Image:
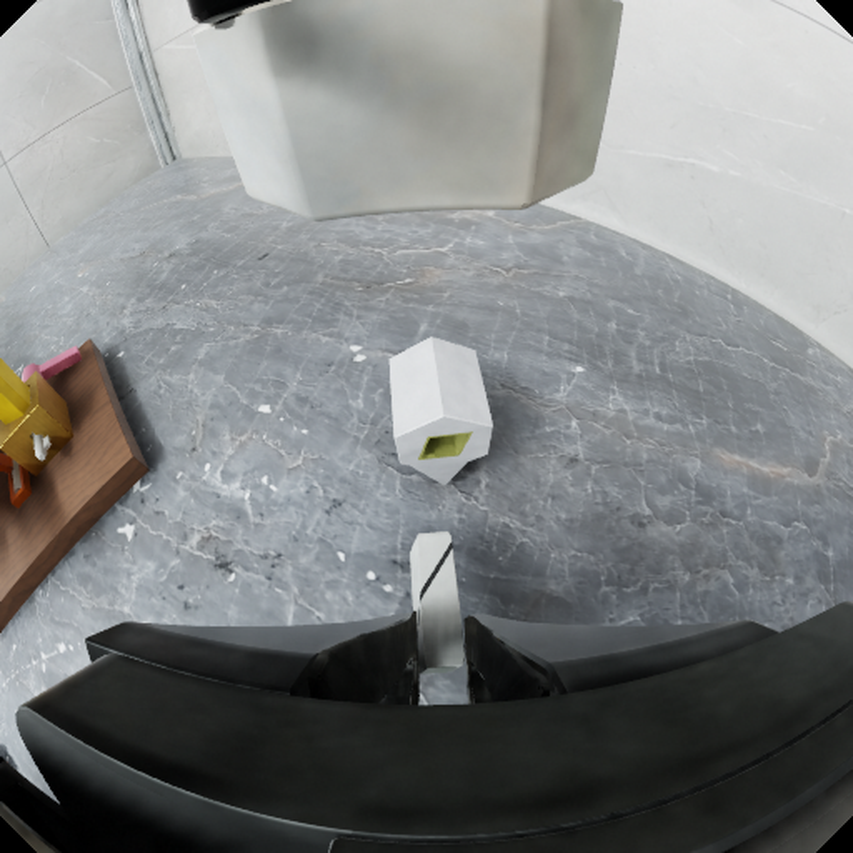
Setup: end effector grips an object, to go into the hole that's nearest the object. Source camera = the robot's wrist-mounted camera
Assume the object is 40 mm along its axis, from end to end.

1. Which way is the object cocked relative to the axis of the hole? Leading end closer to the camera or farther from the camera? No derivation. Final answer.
farther

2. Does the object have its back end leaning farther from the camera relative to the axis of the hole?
no

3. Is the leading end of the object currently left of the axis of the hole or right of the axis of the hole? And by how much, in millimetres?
8 mm left

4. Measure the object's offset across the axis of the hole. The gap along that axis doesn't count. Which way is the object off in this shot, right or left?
It's off to the left.

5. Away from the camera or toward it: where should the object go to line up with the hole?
Toward it
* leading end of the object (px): (429, 539)
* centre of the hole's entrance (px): (444, 446)
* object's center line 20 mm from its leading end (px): (434, 601)
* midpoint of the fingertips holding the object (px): (441, 638)
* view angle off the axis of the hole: 60°
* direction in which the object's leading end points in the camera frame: [-0.07, -0.69, 0.72]
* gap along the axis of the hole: 28 mm
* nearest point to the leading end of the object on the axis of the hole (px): (456, 531)
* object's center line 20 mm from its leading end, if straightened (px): (436, 604)
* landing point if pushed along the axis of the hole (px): (420, 457)
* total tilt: 13°
